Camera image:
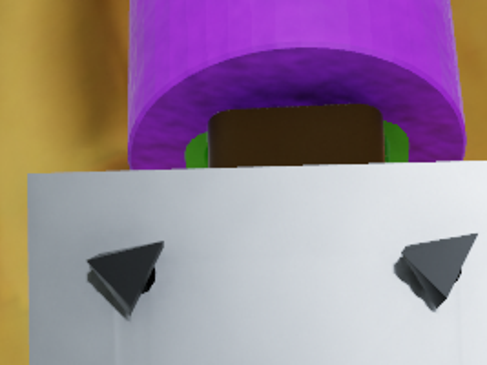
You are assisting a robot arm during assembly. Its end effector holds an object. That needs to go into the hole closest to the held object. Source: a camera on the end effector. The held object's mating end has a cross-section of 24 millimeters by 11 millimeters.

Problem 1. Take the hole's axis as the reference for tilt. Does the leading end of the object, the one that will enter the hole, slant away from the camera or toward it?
toward
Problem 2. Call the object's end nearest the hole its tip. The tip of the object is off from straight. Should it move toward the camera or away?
away
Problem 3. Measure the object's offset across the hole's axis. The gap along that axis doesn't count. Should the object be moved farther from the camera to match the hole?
Yes
